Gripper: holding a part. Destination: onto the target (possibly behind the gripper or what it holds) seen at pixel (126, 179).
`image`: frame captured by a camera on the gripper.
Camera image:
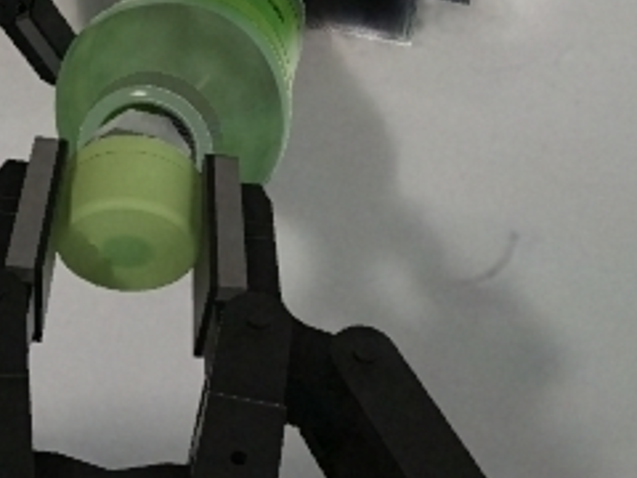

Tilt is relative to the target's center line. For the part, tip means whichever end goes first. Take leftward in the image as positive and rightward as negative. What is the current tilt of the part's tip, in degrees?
8°
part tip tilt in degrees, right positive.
-8
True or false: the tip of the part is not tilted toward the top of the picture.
False
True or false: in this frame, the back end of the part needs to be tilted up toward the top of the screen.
True
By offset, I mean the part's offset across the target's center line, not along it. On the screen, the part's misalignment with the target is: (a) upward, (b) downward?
(a) upward
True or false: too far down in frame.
False
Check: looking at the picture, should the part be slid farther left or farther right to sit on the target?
Farther left
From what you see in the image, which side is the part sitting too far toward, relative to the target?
The right
